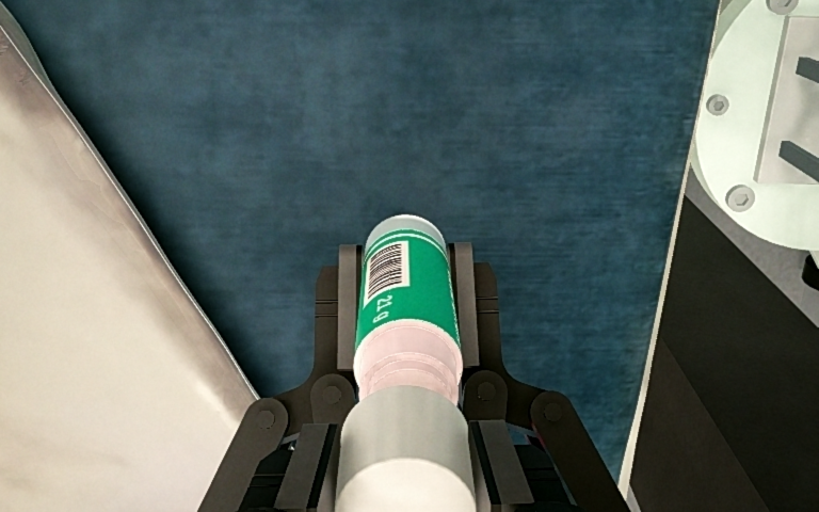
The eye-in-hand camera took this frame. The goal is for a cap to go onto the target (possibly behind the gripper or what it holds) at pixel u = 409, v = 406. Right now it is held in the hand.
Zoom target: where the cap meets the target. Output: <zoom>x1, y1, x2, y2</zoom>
<zoom>310, 290, 530, 510</zoom>
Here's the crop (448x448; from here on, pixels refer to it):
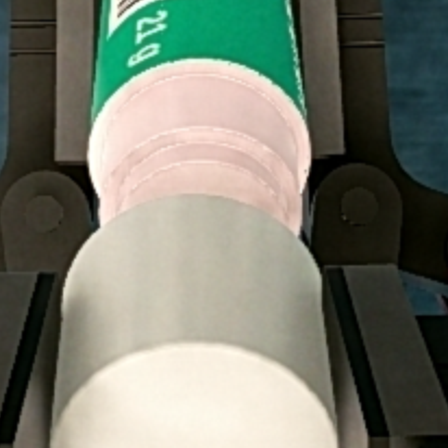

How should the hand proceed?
Tilt the cap's tail end 2 deg to the far side, pivoting on its leading end. Then push it straight on.

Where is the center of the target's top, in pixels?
(201, 237)

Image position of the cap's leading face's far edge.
(197, 414)

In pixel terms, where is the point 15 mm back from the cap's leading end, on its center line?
(194, 400)

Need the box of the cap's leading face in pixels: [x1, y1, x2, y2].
[63, 192, 325, 414]

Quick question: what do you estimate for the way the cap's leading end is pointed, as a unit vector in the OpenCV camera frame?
[-0.01, -0.37, 0.93]

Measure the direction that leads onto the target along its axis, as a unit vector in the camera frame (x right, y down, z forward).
[-0.02, -0.40, 0.92]

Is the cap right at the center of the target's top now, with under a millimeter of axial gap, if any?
No

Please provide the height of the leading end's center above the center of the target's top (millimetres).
12.4 mm

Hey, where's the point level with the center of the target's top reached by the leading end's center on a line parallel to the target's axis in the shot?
(191, 236)

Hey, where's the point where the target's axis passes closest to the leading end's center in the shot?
(203, 308)

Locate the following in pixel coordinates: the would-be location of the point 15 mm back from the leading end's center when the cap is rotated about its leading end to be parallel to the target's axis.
(196, 405)
